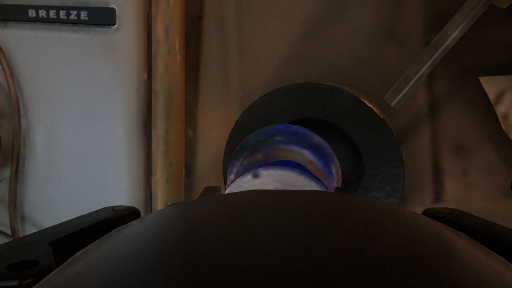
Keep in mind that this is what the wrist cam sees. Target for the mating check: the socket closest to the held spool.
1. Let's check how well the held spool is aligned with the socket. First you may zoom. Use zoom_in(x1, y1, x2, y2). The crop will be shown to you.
zoom_in(120, 18, 390, 288)
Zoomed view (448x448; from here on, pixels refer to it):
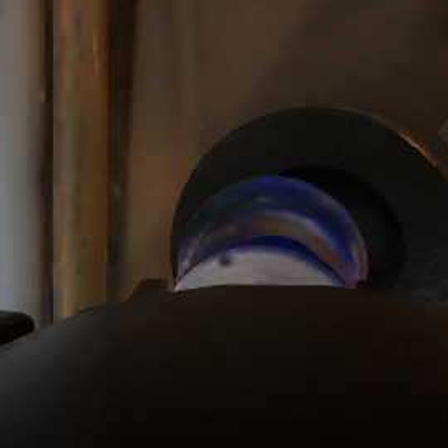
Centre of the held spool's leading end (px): (268, 273)
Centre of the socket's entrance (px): (310, 260)
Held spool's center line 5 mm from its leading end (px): (268, 279)
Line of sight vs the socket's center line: 16 deg
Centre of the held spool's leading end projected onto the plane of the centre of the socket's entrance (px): (281, 259)

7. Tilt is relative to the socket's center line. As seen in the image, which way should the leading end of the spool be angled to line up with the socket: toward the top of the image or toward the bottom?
bottom

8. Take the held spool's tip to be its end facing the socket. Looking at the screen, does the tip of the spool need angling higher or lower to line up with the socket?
Lower

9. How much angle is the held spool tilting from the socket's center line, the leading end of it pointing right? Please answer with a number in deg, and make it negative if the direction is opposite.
-13

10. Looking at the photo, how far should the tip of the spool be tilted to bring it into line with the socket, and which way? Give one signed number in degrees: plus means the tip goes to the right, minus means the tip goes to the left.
13°
